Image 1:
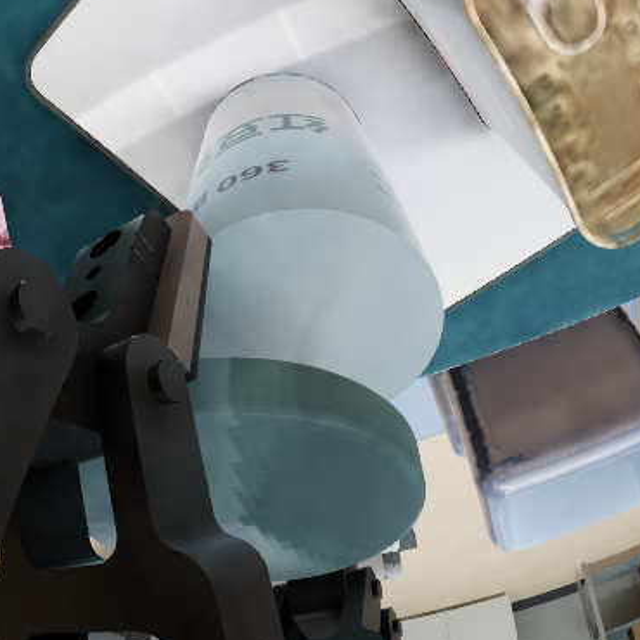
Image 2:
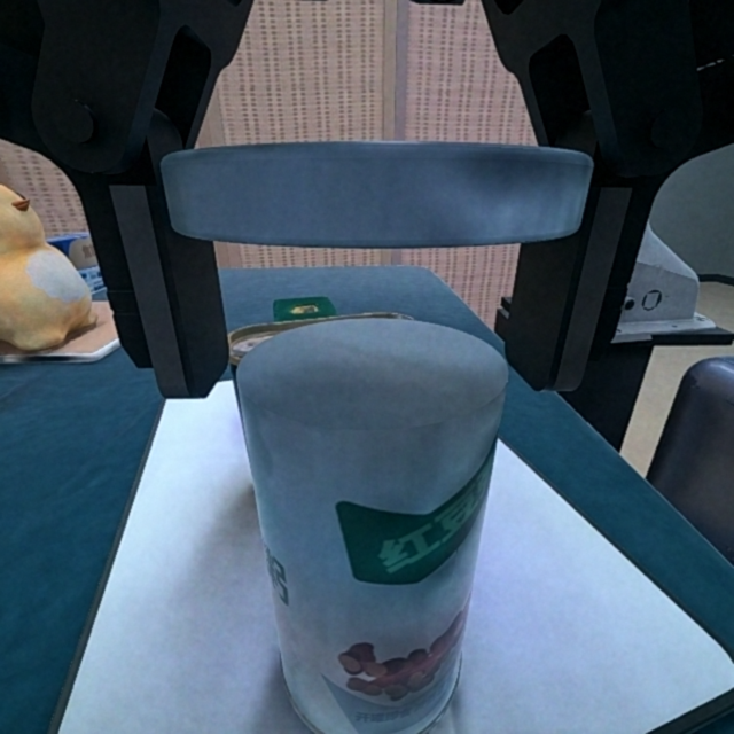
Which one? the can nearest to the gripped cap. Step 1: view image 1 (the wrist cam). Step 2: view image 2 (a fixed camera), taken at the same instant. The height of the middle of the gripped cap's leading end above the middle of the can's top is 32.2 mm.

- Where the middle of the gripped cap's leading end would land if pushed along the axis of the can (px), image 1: (246, 358)
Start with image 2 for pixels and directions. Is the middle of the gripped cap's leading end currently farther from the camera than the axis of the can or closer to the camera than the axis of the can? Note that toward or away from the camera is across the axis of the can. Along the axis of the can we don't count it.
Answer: Closer
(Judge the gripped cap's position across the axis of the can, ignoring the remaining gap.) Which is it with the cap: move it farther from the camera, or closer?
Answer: Move it farther from the camera, 14 mm.
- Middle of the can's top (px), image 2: (371, 356)
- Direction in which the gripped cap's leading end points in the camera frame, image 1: [0.03, -0.69, 0.72]
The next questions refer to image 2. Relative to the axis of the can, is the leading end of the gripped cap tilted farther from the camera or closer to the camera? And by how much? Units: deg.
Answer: 0°
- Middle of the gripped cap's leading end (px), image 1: (241, 477)
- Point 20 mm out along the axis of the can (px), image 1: (308, 407)
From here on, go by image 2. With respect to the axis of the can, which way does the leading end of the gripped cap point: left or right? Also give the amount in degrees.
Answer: Left, 1°
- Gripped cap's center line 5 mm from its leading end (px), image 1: (241, 500)
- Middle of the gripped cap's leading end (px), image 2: (374, 223)
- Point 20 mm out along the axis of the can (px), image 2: (371, 276)
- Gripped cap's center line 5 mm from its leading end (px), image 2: (374, 193)
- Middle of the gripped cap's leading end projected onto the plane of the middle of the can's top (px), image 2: (374, 382)
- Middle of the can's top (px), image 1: (302, 338)
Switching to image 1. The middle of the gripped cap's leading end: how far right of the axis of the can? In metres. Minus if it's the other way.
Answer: -0.013
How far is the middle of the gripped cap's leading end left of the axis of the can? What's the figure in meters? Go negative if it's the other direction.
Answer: +0.013
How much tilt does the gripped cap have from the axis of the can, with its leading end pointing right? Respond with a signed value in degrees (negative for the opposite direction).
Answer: 0
